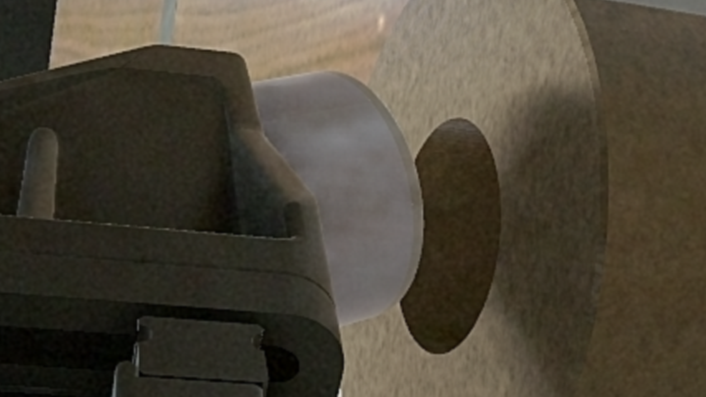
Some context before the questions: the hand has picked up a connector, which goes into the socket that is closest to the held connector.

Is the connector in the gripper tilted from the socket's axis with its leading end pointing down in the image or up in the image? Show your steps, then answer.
Leading end at (347, 193)
10 mm back along its center line: (286, 207)
If it were straight, that would be at (277, 185)
The difference has a component of 21.0 px down in the image
At about 7.63 px/mm, that's 21.0 / 7.63 = 2.8 mm
Its tail end leans asin(2.8 / 10) = 16° that way, so its leading end points up in the image
Final answer: up
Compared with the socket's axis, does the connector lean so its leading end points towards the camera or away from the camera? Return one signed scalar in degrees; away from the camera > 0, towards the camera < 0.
+14
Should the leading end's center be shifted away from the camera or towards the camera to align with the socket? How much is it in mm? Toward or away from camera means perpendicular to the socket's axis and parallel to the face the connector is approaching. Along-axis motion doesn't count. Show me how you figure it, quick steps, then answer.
Leading end at (347, 193), socket at (444, 235)
Gap along the axis ≈ 22.3 mm
Pushed straight in, it lands at (495, 210)
Its miss has a component of 47.7 px towards the camera
Scale that way ≈ 3.12 px/mm
Offset = 47.7 / 3.12 = 15.3 mm
Final answer: away, 15.3 mm
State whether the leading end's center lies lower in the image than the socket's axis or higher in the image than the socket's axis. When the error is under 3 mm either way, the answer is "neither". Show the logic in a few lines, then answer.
Leading end at (347, 193), socket at (444, 235)
Gap along the axis ≈ 22.3 mm
Pushed straight in, it lands at (495, 210)
Its miss has a component of 30.5 px up in the image
Scale that way ≈ 6.96 px/mm
Offset = 30.5 / 6.96 = 4.4 mm
Final answer: higher
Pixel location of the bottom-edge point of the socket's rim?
(431, 353)
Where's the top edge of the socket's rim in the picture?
(457, 117)
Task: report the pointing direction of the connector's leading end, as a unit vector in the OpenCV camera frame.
[0.81, -0.18, 0.56]
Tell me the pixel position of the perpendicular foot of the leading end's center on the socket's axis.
(304, 220)
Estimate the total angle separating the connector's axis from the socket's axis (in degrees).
21°
